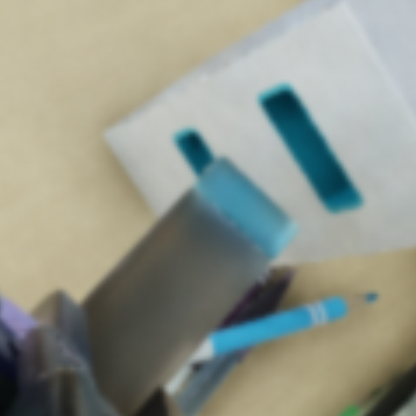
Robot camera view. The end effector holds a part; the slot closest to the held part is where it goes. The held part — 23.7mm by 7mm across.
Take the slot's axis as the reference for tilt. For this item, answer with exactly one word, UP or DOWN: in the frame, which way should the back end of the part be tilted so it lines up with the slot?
UP
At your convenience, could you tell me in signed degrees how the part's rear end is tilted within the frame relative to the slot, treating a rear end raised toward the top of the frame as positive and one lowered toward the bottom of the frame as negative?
-8°
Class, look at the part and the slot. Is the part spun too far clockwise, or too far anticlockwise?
anticlockwise
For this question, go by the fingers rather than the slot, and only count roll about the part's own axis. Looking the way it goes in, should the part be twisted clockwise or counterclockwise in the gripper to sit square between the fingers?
It should be twisted clockwise in the gripper.
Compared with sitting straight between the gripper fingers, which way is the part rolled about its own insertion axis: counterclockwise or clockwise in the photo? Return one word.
counterclockwise
